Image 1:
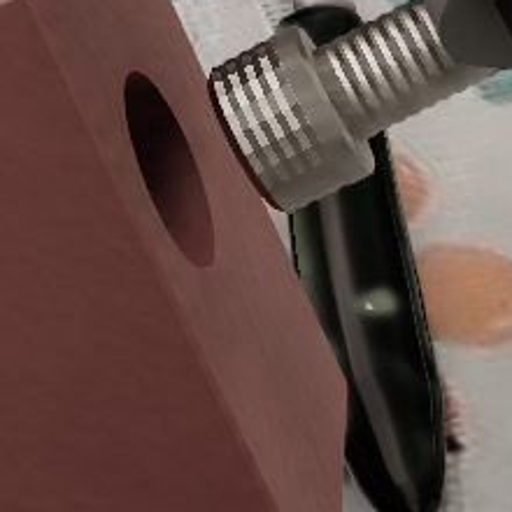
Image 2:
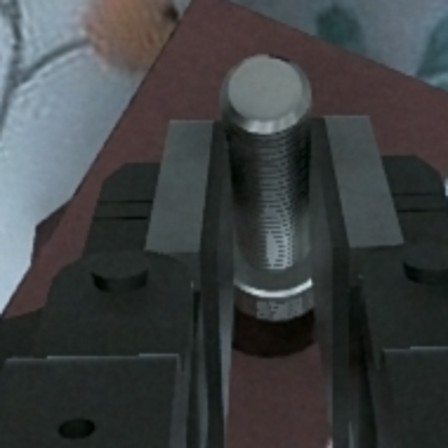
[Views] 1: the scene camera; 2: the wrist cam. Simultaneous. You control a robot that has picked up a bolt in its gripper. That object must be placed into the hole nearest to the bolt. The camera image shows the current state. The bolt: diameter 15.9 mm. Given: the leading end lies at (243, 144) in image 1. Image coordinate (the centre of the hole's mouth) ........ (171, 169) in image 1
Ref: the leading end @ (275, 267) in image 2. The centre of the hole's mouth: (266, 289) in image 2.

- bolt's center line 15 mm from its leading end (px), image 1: (385, 71)
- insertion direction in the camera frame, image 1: [-0.86, 0.35, 0.36]
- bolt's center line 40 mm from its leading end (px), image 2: (267, 131)
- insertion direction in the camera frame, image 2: [-0.07, 0.50, 0.86]
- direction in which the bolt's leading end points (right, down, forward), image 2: [0.05, 0.44, 0.89]
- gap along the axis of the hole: 8 mm
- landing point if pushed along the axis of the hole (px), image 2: (270, 291)
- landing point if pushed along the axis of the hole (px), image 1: (170, 171)
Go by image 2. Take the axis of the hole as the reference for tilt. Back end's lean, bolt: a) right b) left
b
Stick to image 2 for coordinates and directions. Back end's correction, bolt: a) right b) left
a
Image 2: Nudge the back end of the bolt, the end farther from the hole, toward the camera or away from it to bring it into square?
Away from it
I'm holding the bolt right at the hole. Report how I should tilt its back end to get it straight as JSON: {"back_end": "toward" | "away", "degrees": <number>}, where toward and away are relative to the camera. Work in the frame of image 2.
{"back_end": "away", "degrees": 5}
